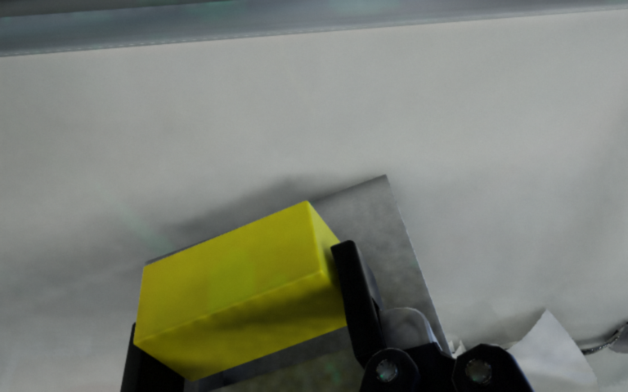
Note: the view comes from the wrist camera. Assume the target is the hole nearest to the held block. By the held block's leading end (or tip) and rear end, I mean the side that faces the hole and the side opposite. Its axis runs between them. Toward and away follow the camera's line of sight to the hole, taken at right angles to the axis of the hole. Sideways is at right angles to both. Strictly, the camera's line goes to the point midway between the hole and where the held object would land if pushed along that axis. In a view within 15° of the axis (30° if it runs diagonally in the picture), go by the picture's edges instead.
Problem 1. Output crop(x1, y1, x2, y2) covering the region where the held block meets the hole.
crop(70, 12, 450, 392)
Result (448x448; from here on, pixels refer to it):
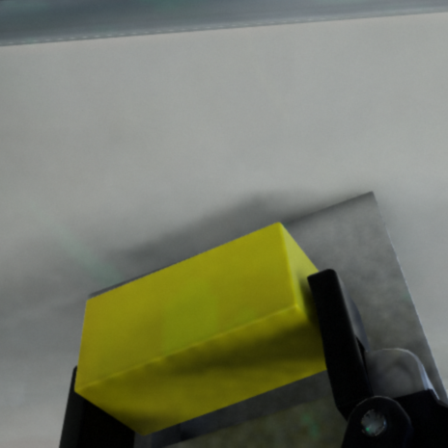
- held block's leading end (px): x=237, y=357
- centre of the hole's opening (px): x=247, y=370
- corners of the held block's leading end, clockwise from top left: x=145, y=350, x=328, y=280, x=348, y=364, x=140, y=438
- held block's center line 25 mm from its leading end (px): x=193, y=308
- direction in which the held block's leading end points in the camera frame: [0.39, 0.65, 0.65]
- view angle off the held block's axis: 42°
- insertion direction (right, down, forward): [0.35, 0.64, 0.68]
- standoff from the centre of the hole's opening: 7.9 mm
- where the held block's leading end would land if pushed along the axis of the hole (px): x=248, y=370
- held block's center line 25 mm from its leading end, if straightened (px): x=197, y=309

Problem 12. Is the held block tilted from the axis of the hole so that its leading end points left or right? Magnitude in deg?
right, 1°

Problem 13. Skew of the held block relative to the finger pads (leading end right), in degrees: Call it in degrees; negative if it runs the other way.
0

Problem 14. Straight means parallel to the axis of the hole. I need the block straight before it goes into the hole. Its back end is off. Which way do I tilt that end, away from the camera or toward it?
Toward the camera.

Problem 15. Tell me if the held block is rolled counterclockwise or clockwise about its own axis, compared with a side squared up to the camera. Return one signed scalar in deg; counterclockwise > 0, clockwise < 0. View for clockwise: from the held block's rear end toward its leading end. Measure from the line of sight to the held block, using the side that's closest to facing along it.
-30
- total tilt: 3°
